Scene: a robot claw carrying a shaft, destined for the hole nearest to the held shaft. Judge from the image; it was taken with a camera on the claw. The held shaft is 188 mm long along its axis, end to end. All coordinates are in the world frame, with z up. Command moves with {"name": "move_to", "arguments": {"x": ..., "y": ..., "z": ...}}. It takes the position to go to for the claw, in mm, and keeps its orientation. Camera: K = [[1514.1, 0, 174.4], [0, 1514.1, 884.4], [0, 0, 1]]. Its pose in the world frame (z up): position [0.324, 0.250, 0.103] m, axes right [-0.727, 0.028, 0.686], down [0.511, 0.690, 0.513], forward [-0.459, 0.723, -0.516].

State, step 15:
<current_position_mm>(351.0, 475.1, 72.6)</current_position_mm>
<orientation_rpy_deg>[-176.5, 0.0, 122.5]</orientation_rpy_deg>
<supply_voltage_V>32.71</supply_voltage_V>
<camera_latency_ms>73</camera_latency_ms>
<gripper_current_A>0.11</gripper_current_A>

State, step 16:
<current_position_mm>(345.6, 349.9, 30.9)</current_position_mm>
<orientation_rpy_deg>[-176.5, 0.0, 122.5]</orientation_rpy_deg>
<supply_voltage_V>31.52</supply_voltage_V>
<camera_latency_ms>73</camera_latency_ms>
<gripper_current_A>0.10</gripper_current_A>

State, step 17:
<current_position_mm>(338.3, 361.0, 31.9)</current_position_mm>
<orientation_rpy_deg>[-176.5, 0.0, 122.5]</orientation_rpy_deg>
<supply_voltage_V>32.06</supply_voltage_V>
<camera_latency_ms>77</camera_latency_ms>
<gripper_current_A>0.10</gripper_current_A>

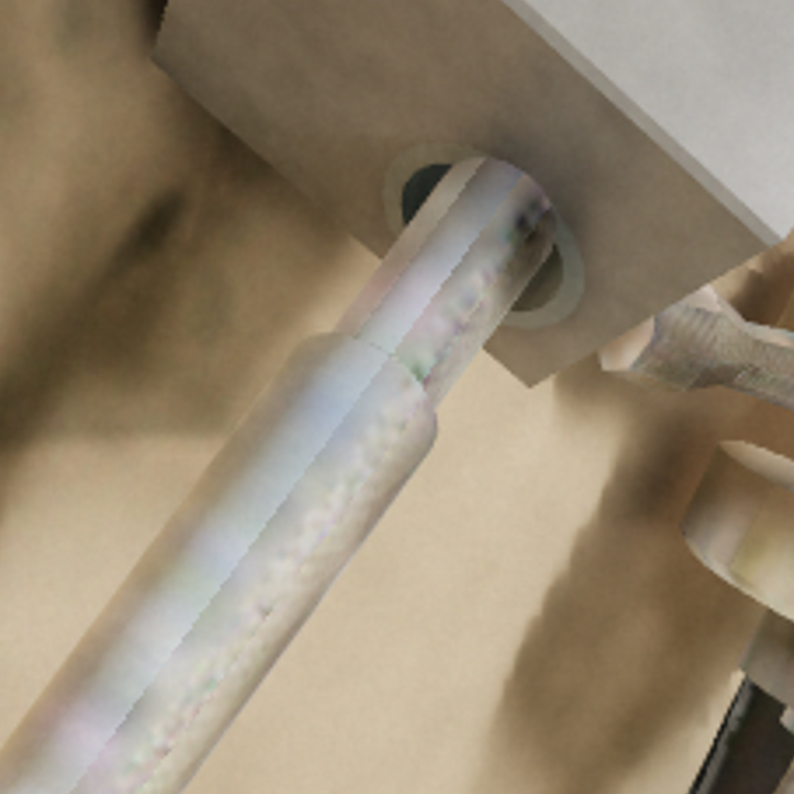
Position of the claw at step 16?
(345.6, 349.9, 30.9)

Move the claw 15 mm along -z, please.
{"name": "move_to", "arguments": {"x": 338.3, "y": 361.0, "z": 16.9}}

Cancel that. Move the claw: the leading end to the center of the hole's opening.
{"name": "move_to", "arguments": {"x": 334.6, "y": 365.4, "z": 27.9}}
